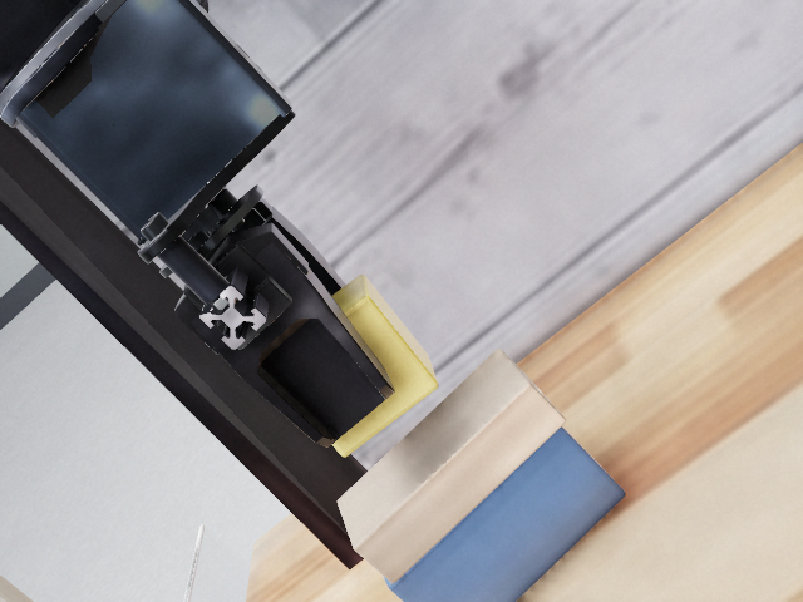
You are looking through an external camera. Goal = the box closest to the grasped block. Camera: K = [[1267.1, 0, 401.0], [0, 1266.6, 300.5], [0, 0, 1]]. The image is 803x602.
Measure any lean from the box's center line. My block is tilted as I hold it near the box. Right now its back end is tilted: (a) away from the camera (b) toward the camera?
a
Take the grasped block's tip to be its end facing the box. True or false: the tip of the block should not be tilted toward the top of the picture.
False
